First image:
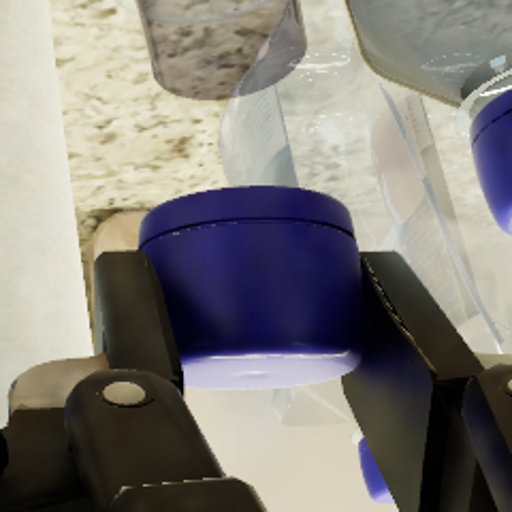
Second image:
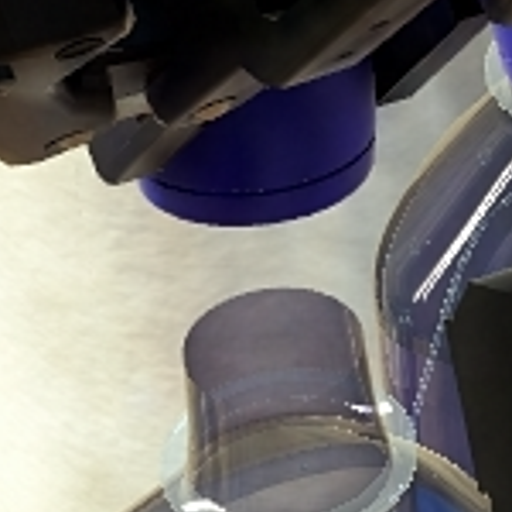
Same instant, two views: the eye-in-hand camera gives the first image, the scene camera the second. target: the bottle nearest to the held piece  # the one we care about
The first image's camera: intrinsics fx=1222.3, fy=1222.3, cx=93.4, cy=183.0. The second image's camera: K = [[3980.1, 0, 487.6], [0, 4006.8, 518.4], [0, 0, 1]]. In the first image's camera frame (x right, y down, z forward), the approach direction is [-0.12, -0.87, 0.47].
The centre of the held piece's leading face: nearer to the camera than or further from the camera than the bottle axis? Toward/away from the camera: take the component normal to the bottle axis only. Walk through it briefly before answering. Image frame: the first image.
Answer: The first image: leading end at (243, 217), bottle at (229, 58)
The second image: leading end at (256, 172), bottle at (273, 345)
Let g be the gap along the axis, d the offset away from the first image's camera, and s the offset to the right in the first image
s ≈ -2.5 mm
In the first image it looks 21.9 mm out along the axis: 0.84 g + 0.54 d = 21.9
In the second image it looks 0.7 mm across the axis (right is positive): -0.59 d - 0.8 s = 0.7
Solving: g = 24.7 mm, d = 2.2 mm
=> further
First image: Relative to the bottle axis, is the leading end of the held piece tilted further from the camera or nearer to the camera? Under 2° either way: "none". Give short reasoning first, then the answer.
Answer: If it were straight, the held piece would be seen about 65° from end-on
It's seen about 73° from end-on
Its rear end leans 73 - 65 = 8° further from the camera, so its leading end points nearer to the camera
=> nearer
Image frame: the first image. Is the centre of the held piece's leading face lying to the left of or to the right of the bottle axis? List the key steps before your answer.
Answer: Leading end at (243, 217), bottle at (229, 58)
Gap along the axis ≈ 24.7 mm
Pushed straight on, it lands at (214, 70)
Its miss has a component of 16.8 px to the left
Scale that way ≈ 6.83 px/mm
Offset = 16.8 / 6.83 = 2.5 mm
=> left
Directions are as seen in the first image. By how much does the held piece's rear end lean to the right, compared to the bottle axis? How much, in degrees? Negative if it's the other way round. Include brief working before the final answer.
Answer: Leading end at (243, 217)
20 mm back along its center line: (252, 360)
If it were straight, that would be at (270, 353)
The difference has a component of 19.8 px to the left
At about 7.6 px/mm, that's 19.8 / 7.6 = 2.6 mm
Its rear end leans asin(2.6 / 20) = 7° that way, so its leading end points to the right
=> -7
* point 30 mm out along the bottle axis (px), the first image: (267, 242)
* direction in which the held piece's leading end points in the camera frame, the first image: [-0.02, -0.95, 0.32]
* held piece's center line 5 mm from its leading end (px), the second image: (252, 135)
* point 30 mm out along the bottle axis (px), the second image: (248, 154)
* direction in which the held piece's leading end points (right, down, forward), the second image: [0.07, 0.85, 0.53]
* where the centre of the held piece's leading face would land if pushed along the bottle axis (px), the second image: (276, 328)
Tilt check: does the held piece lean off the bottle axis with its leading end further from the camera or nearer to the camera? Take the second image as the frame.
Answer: nearer
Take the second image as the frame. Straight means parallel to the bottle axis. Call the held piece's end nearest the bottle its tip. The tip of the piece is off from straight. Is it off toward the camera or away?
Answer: toward
